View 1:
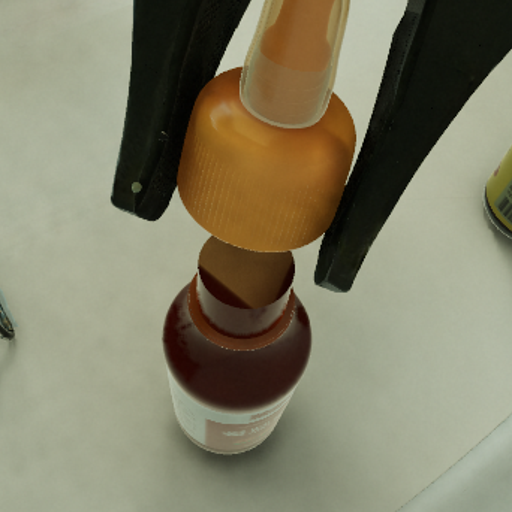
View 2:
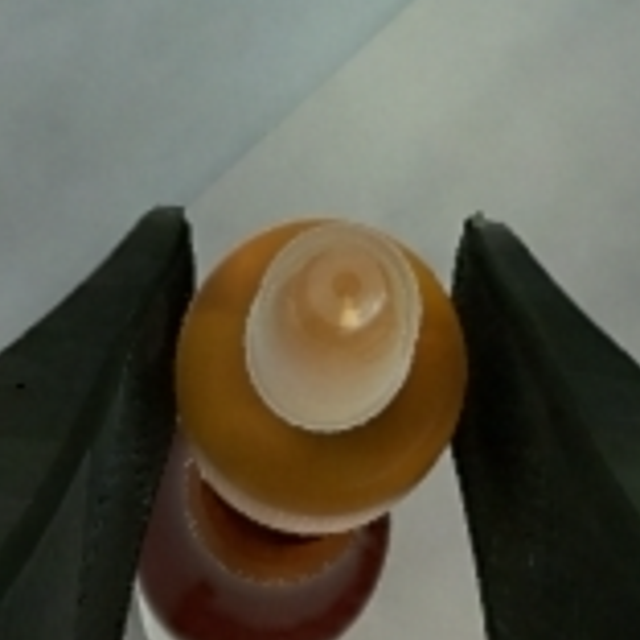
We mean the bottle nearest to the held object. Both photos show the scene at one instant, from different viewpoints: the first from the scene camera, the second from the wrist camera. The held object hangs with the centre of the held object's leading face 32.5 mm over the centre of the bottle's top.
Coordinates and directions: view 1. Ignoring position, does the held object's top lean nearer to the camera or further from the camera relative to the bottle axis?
Further

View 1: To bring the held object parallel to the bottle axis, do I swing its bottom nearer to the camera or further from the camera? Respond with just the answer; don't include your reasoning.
Further

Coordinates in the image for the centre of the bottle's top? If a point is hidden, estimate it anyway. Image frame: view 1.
[246, 264]

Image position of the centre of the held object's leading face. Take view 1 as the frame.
[257, 188]

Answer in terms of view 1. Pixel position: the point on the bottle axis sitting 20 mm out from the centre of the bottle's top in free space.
[253, 221]

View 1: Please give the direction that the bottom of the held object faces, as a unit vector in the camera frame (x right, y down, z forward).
[-0.11, 0.52, 0.85]

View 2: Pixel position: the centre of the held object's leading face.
[315, 381]

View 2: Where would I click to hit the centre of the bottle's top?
[289, 453]

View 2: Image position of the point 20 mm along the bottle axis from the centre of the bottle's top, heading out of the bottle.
[303, 413]

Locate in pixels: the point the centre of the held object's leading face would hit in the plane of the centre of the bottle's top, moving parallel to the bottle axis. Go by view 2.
[289, 452]

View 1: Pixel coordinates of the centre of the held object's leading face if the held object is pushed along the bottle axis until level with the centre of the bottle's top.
[246, 264]
